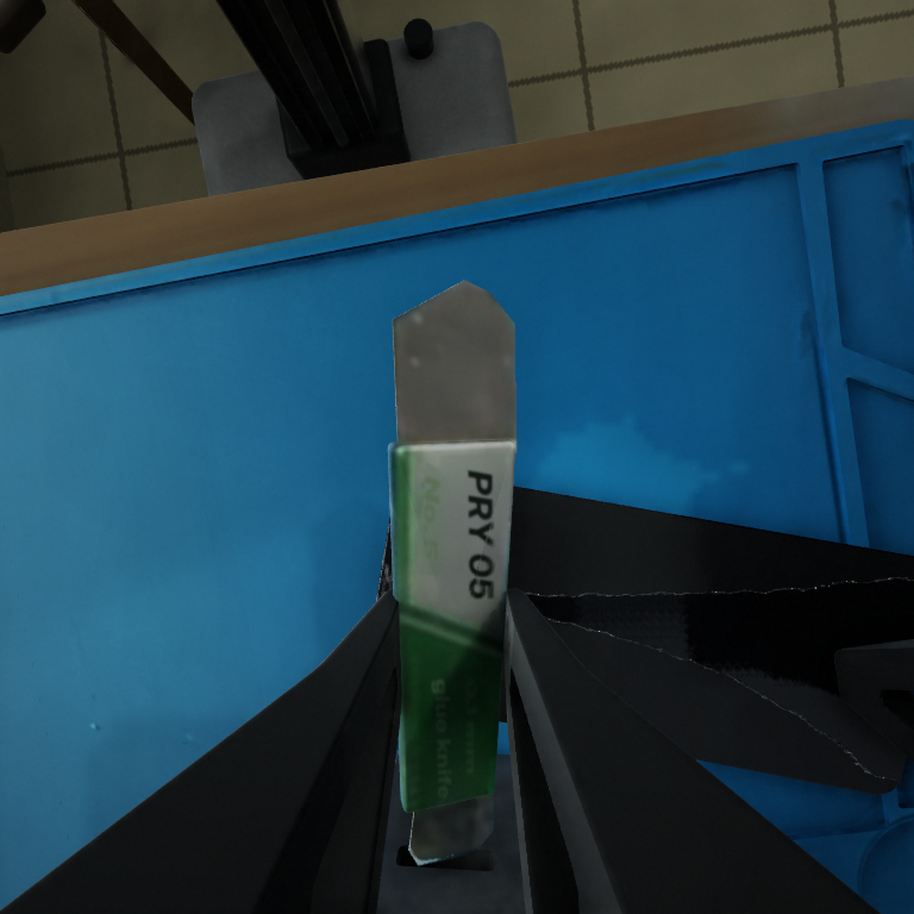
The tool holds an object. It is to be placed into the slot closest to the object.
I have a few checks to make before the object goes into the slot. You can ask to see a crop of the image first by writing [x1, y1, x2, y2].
[140, 384, 670, 914]
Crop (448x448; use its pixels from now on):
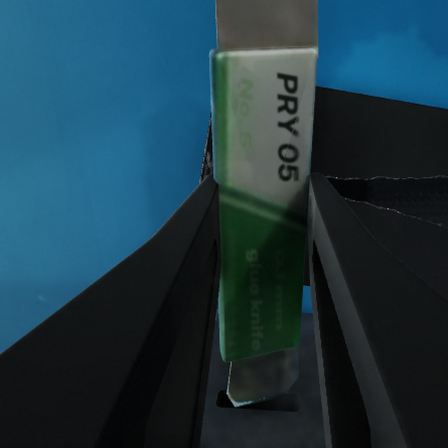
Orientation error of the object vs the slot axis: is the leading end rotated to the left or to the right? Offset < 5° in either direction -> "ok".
ok
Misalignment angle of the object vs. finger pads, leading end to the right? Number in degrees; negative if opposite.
-1
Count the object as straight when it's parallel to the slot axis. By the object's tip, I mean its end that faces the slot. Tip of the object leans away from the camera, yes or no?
Yes
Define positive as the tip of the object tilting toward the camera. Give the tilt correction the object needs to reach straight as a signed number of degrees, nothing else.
14
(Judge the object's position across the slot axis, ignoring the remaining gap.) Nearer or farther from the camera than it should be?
nearer
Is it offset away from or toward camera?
Toward
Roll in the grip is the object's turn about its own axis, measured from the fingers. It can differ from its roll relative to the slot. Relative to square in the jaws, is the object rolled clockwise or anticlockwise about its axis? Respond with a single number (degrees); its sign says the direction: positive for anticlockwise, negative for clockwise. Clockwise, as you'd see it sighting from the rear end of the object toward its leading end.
19
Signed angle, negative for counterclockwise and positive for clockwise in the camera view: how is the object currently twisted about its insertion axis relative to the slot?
-22°
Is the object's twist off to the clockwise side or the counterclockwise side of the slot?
counterclockwise
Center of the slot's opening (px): (259,400)
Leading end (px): (261,402)
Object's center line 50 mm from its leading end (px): (264,248)
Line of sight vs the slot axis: 52°
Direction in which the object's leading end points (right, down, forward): [-0.02, 0.96, 0.30]
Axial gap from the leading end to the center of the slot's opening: 1 mm
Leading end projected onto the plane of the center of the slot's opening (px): (261,405)
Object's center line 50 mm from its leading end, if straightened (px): (265,221)
